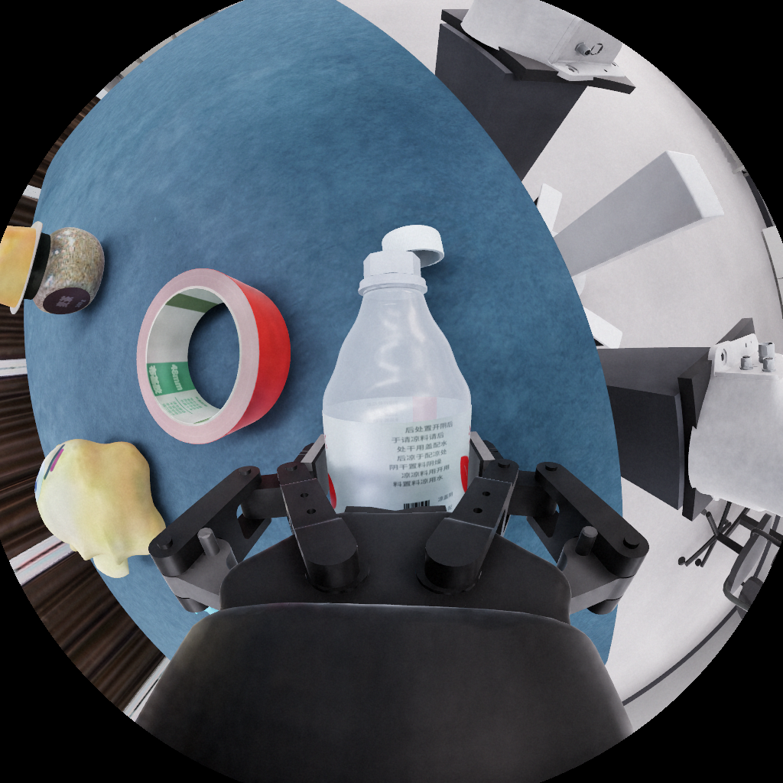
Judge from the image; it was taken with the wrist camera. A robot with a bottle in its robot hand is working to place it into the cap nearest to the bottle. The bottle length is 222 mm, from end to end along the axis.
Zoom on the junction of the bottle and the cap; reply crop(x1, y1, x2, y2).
crop(240, 190, 510, 460)
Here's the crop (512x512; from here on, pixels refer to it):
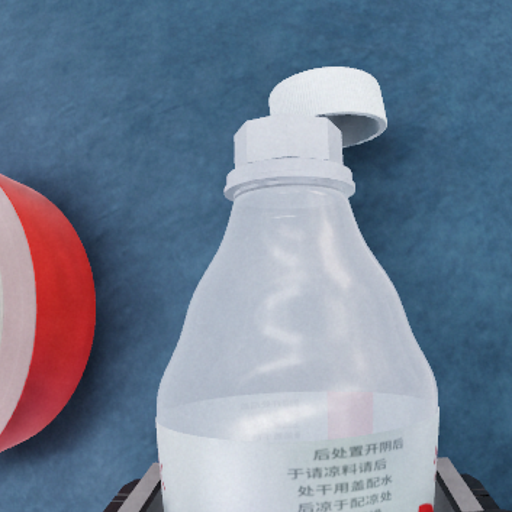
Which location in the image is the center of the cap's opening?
[330, 133]
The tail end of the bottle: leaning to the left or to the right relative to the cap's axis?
Left
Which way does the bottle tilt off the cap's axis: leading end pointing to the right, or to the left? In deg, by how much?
6° right
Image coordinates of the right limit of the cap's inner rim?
[380, 127]
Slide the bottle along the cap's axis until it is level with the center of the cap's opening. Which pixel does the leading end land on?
[285, 119]
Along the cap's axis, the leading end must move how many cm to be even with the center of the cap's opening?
0.36 cm
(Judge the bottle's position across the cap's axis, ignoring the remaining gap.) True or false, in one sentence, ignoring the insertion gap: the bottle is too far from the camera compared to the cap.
False, it is not too far from the camera.
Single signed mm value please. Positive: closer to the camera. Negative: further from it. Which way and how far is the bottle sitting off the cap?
15.7
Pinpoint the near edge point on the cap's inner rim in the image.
[329, 115]
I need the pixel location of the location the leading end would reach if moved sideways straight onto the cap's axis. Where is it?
[332, 144]
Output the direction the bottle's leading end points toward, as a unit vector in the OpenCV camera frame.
[-0.03, -0.99, -0.11]
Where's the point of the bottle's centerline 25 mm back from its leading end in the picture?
[290, 228]
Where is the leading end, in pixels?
[287, 132]
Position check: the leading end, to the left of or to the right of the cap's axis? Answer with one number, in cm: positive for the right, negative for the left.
-1.11
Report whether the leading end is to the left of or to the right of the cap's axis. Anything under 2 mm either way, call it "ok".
Left
